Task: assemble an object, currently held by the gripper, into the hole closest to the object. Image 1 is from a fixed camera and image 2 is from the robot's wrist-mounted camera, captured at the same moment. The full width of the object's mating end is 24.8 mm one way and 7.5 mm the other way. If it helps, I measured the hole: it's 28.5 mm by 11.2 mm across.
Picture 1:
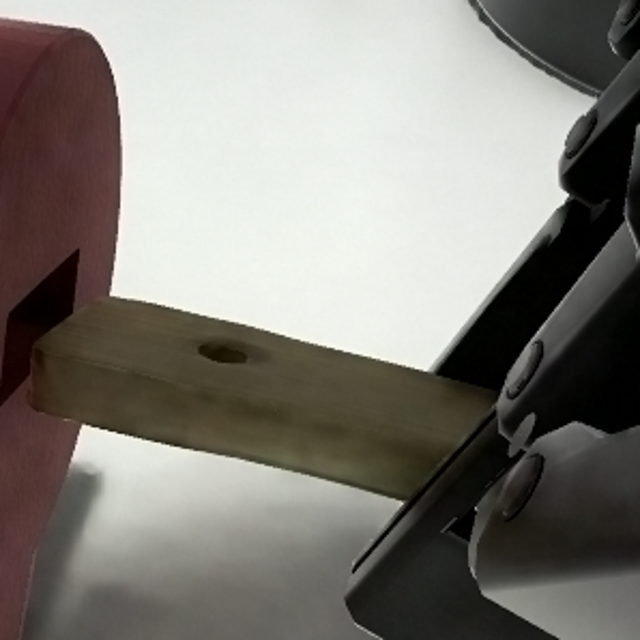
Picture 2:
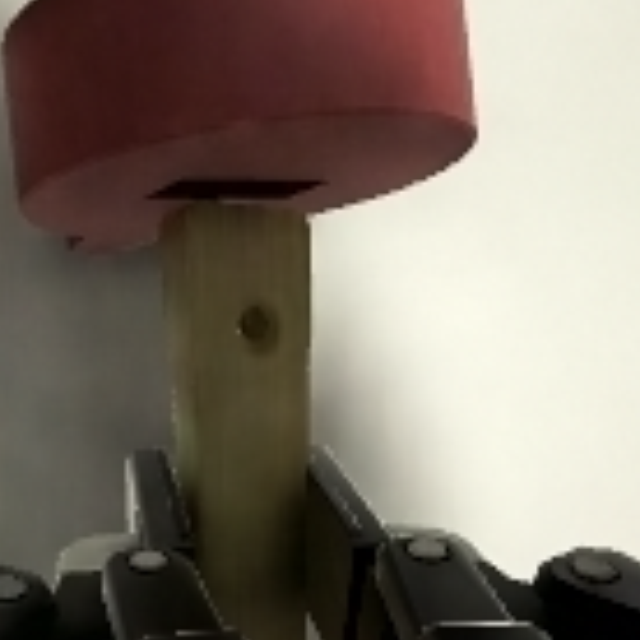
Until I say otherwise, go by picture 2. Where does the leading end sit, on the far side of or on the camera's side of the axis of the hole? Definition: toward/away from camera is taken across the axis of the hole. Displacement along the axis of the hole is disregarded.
Far side

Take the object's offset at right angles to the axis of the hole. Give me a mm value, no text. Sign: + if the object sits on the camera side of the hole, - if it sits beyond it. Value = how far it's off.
-3.2

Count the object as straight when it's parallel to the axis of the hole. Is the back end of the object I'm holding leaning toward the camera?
Yes.

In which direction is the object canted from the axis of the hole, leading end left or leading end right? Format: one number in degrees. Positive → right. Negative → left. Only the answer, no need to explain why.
3

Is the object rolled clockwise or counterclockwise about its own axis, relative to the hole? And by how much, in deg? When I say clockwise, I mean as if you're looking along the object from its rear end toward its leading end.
Clockwise, 1°
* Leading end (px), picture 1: (61, 346)
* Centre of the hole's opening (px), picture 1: (41, 322)
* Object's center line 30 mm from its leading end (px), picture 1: (311, 404)
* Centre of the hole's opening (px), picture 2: (238, 189)
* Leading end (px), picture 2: (235, 208)
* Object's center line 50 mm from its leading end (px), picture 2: (249, 520)
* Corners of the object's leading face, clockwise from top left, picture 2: (160, 208), (186, 195), (308, 208), (278, 220)
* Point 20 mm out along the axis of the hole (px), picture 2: (251, 315)
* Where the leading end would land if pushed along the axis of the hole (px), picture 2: (233, 194)
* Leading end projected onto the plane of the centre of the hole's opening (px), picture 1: (42, 342)

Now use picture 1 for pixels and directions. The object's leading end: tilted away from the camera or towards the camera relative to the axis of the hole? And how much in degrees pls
Away, 5°
